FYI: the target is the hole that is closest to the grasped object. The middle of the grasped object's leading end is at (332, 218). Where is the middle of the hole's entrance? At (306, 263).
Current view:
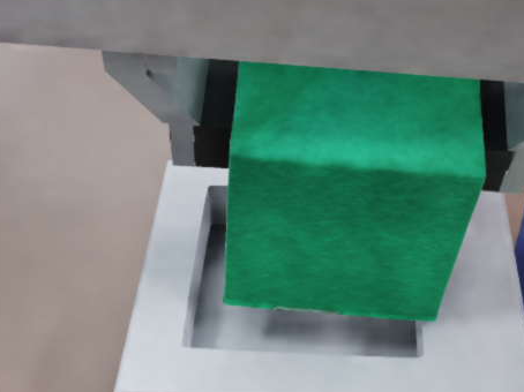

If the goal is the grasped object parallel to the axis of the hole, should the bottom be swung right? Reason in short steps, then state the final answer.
Bottom at (332, 218)
30 mm back along its center line: (343, 132)
If it were straight, that would be at (335, 111)
The difference has a component of 7.6 px right
At about 4.76 px/mm, that's 7.6 / 4.76 = 1.6 mm
Its top leans asin(1.6 / 30) = 3° that way, so its bottom points left
Answer: yes

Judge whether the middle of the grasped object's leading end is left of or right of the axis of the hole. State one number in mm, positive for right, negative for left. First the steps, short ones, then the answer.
Bottom at (332, 218), hole at (306, 263)
Gap along the axis ≈ 8.0 mm
Pushed straight in, it lands at (331, 244)
Its miss has a component of 25.2 px right
Scale that way ≈ 4.3 px/mm
Offset = 25.2 / 4.3 = 5.9 mm
Answer: 5.9

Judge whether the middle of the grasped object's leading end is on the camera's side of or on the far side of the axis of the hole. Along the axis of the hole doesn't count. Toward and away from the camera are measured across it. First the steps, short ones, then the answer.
Bottom at (332, 218), hole at (306, 263)
Gap along the axis ≈ 8.0 mm
Pushed straight in, it lands at (331, 244)
Its miss has a component of 19.3 px away from the camera
Scale that way ≈ 2.87 px/mm
Offset = 19.3 / 2.87 = 6.7 mm
Answer: far side

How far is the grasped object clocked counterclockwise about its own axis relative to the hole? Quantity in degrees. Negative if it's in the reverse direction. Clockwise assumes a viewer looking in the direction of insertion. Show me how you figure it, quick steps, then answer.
Across its bottom, its midline runs from (231, 210) to (434, 226)
Matched to the hole, that would run from (231, 211) to (434, 225)
So it's rolled about 0°
Answer: 0

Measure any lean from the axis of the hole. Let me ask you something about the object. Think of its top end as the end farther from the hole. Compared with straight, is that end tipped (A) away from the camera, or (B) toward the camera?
B

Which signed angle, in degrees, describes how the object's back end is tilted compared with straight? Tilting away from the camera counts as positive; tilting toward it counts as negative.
-13°
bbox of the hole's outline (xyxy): [178, 184, 425, 358]
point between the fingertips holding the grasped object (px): (345, 156)
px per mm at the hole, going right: 4.3
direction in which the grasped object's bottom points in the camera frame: [0.00, 0.62, 0.78]
